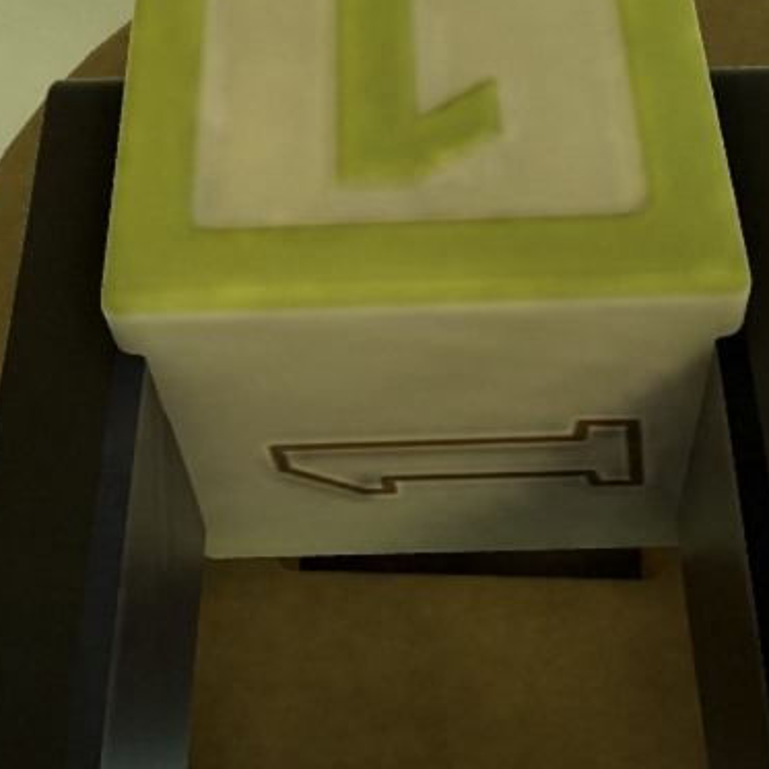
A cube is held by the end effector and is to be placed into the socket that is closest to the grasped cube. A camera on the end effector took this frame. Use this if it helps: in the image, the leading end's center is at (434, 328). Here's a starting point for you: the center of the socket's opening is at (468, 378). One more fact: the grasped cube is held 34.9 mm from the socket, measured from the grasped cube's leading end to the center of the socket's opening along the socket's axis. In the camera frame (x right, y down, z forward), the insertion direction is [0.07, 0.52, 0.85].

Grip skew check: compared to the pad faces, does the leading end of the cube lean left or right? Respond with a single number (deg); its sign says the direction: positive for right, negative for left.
-0.4
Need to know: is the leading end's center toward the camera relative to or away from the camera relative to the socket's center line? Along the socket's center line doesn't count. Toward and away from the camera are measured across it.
toward
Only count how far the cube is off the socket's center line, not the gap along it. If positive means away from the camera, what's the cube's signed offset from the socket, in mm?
-7.2 mm
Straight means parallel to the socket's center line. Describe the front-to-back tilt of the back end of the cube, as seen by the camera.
Leaning away from the camera
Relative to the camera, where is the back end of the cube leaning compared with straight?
Away from the camera
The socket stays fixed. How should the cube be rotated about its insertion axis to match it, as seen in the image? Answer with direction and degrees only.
clockwise 3.0 degrees
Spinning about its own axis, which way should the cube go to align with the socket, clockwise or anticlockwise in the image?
It should go clockwise.
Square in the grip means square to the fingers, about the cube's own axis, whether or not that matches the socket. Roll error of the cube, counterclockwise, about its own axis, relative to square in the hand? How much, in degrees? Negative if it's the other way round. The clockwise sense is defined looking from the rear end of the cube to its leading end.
1.7
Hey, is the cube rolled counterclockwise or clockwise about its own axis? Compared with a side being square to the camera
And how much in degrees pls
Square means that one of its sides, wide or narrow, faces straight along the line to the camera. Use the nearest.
counterclockwise, 0.5°
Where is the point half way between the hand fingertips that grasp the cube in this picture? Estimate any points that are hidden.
(430, 164)
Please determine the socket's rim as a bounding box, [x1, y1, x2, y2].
[277, 202, 666, 580]
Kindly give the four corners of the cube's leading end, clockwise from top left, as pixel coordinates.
(222, 149), (630, 132), (697, 551), (198, 565)
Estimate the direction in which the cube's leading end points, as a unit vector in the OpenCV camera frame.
[0.07, 0.67, 0.74]
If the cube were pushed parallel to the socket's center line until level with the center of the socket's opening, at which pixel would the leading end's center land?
(441, 462)
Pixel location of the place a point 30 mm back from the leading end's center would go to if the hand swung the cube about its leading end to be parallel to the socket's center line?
(423, 130)
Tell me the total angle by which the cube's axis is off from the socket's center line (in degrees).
11.1°
